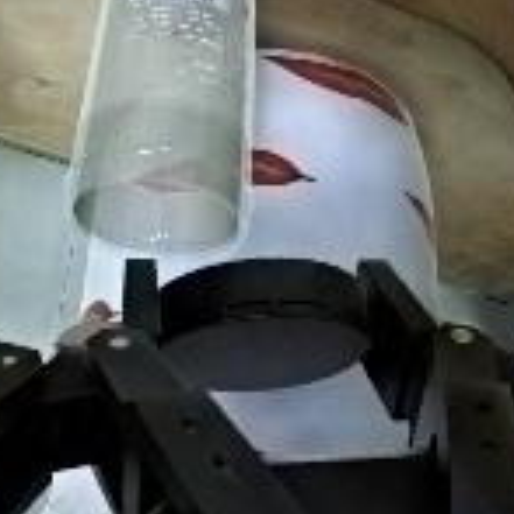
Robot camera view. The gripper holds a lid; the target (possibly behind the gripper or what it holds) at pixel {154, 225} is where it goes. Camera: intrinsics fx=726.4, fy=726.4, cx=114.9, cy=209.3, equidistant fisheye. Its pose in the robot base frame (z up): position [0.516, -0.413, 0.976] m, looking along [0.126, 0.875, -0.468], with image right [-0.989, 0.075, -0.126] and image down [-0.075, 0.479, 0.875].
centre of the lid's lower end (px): [256, 307]
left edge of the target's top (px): [62, 218]
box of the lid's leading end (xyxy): [146, 256, 365, 346]
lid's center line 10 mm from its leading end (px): [259, 347]
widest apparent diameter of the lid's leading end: 220 px
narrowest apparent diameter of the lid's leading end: 88 px
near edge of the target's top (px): [151, 176]
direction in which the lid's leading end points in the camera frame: [0.01, -0.85, 0.52]
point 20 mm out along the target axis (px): [146, 301]
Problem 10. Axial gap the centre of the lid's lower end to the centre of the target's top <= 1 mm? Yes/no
no
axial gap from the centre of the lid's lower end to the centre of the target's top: 19.6 mm
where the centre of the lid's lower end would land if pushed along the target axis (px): [259, 232]
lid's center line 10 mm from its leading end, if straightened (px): [253, 348]
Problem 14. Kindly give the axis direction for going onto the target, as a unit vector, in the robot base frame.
[0.00, 0.00, -1.00]
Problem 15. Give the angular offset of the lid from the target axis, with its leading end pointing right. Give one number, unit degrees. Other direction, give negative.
-6.7
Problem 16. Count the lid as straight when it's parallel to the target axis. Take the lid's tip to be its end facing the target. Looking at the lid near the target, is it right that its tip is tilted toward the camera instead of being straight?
No
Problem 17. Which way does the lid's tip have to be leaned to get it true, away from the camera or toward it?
Toward
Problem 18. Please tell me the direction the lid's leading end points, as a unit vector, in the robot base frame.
[0.12, 0.05, -0.99]
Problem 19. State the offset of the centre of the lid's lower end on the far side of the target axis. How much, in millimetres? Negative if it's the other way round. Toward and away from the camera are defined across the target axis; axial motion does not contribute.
-0.7
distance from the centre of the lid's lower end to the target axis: 25.7 mm
